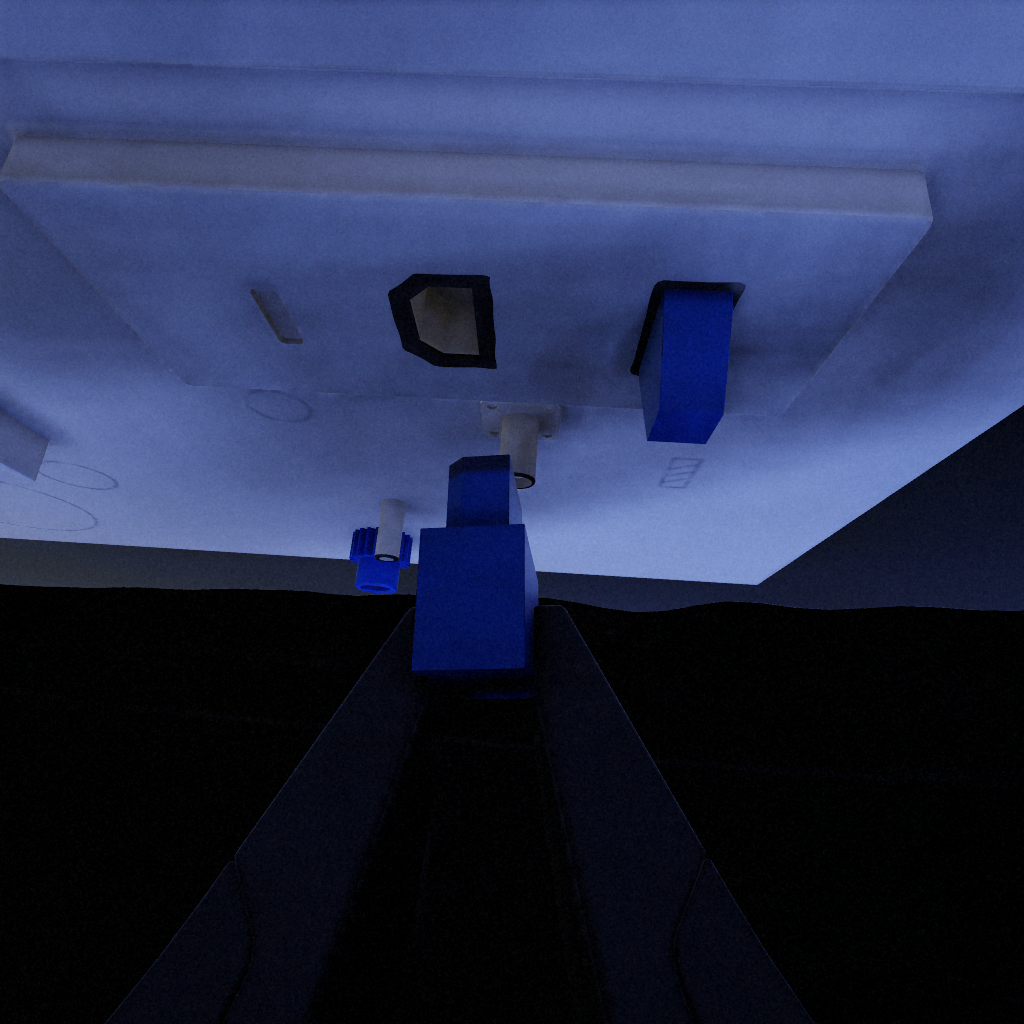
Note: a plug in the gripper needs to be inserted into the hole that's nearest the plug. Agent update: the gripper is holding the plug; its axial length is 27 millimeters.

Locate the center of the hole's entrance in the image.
x=446, y=324
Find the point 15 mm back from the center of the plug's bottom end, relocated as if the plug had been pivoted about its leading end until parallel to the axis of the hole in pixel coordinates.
x=477, y=594
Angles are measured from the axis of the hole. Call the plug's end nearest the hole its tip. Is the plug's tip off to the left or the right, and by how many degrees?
The left, 3°
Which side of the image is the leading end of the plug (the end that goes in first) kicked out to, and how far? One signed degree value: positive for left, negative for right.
3°
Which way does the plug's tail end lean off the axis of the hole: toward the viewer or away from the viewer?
Toward
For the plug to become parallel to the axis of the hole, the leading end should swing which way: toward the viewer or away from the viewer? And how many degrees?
5 deg toward
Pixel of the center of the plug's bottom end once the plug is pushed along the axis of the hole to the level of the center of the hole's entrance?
x=502, y=307
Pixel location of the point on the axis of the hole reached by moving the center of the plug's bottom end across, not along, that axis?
x=426, y=495
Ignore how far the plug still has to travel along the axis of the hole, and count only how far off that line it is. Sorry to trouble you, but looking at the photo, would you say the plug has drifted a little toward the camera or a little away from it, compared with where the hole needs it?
toward
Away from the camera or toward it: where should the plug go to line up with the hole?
Away from it
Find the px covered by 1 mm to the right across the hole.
6.3
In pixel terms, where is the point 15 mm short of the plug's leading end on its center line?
x=485, y=592
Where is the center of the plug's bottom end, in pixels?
x=487, y=486
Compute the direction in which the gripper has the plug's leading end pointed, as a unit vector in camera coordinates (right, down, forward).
[0.00, -0.91, 0.42]
